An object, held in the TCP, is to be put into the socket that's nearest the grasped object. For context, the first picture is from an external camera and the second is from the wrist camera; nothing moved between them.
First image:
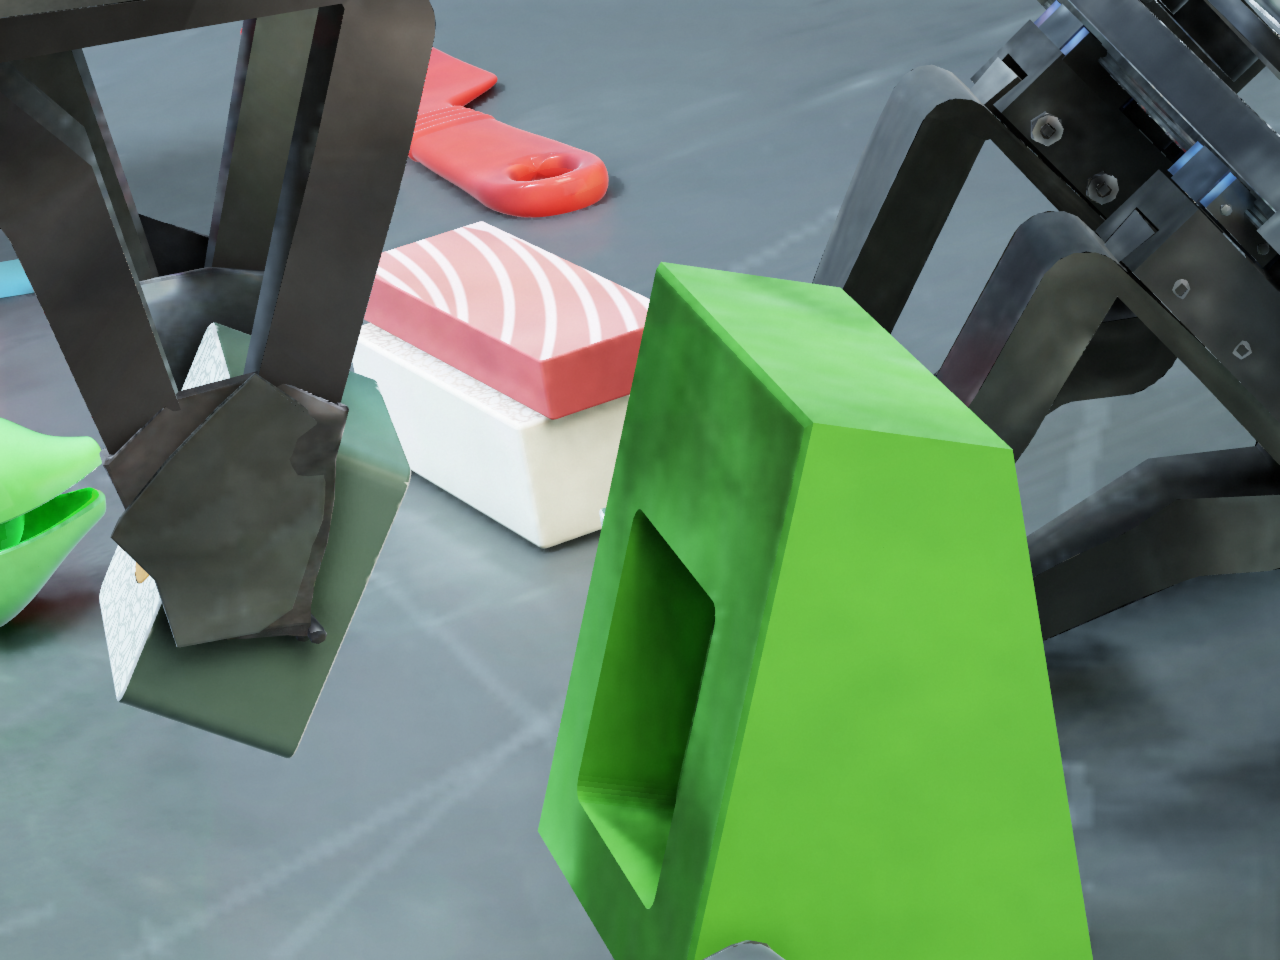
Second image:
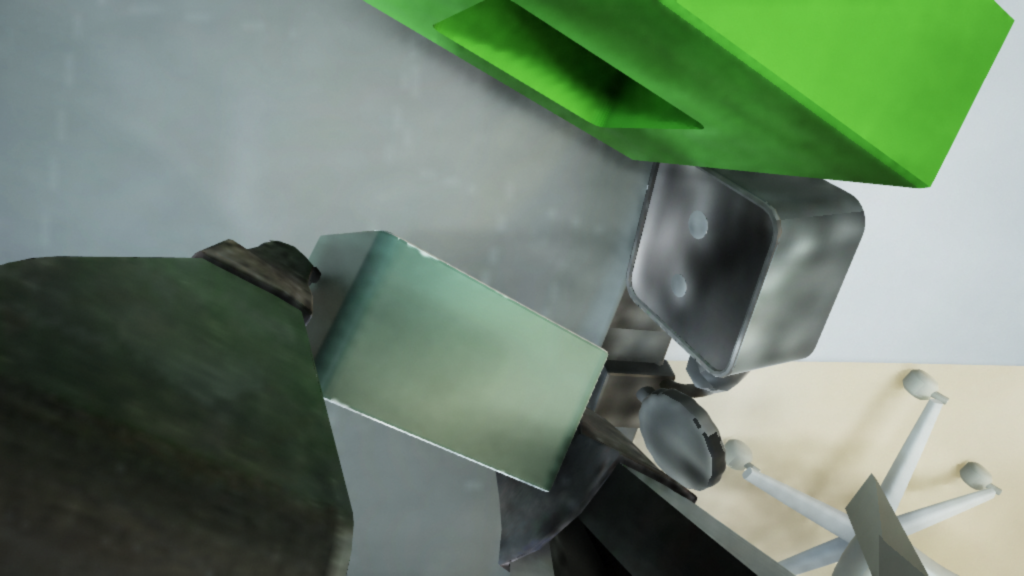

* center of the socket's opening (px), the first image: [643, 704]
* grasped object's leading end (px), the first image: [336, 566]
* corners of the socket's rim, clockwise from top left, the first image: [636, 503], [718, 608], [650, 916], [574, 794]
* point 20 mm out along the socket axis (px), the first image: [480, 686]
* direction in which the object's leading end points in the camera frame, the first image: [0.91, 0.33, 0.27]
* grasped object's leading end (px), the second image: [456, 289]
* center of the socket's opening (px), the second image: [558, 74]
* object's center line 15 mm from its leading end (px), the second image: [413, 379]
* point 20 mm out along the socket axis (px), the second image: [506, 183]
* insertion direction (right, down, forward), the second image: [0.43, -0.90, -0.04]
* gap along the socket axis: 39 mm
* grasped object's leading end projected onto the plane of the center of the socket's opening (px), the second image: [567, 56]
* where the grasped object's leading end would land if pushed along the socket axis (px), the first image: [654, 605]

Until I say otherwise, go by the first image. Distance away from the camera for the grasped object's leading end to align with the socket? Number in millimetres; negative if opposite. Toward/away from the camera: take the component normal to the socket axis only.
0

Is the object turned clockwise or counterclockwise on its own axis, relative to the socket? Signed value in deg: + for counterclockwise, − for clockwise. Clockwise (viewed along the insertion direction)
-2

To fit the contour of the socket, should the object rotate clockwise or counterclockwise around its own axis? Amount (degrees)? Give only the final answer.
2 deg counterclockwise

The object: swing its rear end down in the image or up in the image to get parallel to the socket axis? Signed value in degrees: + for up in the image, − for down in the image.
-12

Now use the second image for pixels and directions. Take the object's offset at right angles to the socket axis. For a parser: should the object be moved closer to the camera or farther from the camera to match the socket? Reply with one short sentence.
It should be moved farther from the camera.

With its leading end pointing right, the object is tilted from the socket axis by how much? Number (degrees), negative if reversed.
0
